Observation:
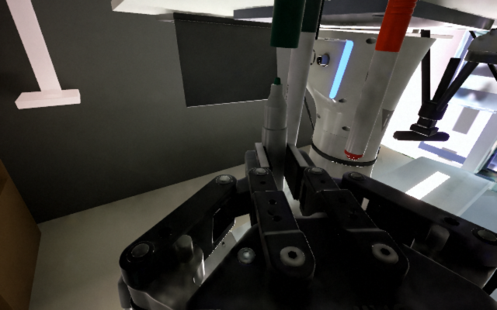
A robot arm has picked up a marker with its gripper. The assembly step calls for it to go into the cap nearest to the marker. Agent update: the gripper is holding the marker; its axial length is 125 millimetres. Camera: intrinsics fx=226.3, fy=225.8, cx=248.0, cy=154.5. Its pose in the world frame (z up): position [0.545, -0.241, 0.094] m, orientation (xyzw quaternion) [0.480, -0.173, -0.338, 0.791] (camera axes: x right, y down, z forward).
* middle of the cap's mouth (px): (283, 46)
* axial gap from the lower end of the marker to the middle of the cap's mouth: 0.0160 m

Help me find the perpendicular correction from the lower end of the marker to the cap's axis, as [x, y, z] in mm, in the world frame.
[-0.7, -3.5, 0.0]

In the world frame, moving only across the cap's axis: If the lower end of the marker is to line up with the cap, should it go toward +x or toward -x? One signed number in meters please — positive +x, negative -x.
-0.0007
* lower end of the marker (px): (277, 77)
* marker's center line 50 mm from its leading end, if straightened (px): (269, 152)

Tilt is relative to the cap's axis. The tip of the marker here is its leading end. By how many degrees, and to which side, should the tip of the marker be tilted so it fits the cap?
3° to the right

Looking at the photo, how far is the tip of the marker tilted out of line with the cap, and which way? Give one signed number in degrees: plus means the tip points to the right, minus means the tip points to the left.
-3°
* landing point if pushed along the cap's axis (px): (280, 47)
